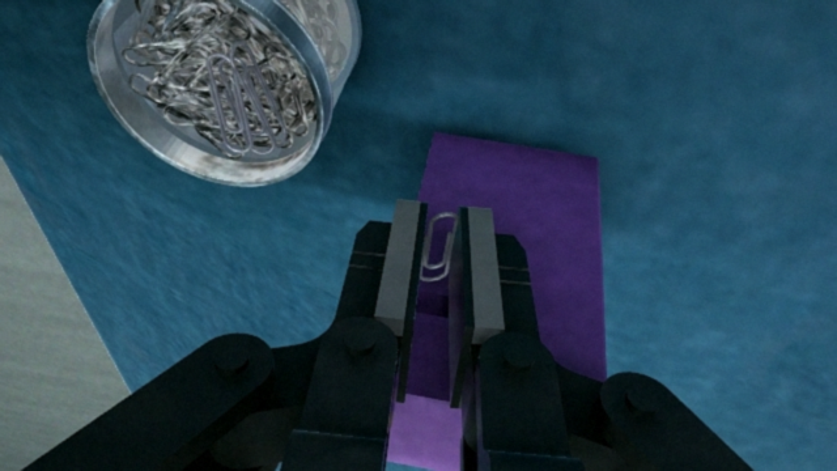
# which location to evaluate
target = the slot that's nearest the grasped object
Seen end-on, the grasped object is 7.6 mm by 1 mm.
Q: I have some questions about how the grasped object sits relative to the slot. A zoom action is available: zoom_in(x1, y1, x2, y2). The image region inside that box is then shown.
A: zoom_in(300, 150, 500, 350)
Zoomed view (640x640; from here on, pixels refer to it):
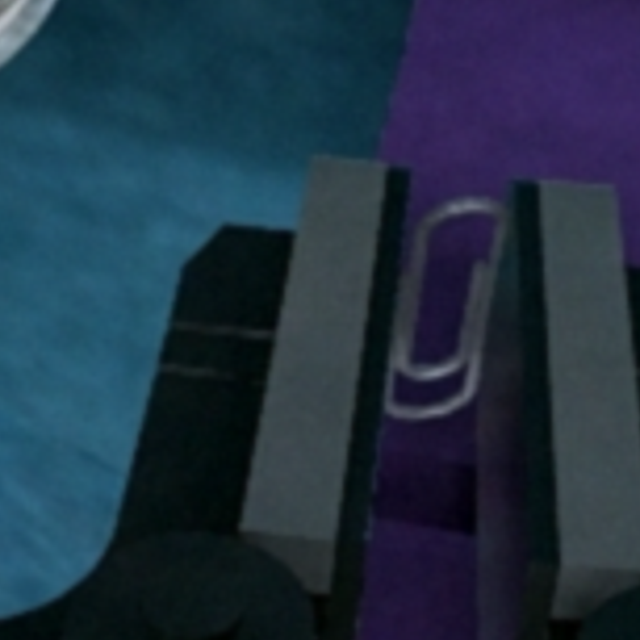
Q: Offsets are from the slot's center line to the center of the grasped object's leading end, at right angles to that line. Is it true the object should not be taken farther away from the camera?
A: Yes
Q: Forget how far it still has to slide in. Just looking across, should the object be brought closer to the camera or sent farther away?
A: closer
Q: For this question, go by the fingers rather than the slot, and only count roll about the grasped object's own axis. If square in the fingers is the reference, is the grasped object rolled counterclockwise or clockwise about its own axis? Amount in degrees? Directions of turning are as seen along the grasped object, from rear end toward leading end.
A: 15° counterclockwise
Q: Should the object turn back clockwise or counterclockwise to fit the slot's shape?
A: clockwise
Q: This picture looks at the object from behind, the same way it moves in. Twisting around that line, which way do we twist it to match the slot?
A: Clockwise.
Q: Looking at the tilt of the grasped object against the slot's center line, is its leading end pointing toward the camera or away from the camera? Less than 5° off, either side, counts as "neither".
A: Away
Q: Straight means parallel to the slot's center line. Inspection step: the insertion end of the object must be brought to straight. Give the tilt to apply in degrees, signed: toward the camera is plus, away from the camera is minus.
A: 10°
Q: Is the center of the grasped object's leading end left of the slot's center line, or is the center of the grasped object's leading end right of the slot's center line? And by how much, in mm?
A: 2.4 mm left
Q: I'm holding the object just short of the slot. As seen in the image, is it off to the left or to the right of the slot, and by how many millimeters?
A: To the left, 2.4 mm
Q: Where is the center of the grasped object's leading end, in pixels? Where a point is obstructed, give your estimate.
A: [423, 415]
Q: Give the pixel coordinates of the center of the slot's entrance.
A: [445, 494]
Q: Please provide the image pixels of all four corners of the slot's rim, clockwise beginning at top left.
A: [367, 446], [536, 475], [526, 544], [352, 513]
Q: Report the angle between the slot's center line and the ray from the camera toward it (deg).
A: 37
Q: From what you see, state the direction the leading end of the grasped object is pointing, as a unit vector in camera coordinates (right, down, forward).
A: [-0.06, 0.54, 0.84]
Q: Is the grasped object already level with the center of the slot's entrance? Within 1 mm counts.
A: Yes
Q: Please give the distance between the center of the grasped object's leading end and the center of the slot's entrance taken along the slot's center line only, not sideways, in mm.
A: 0.9
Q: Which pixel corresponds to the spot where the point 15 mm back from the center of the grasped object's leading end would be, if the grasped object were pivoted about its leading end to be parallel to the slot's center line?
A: [440, 283]
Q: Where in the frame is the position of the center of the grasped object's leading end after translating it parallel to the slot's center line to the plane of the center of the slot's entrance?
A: [423, 421]
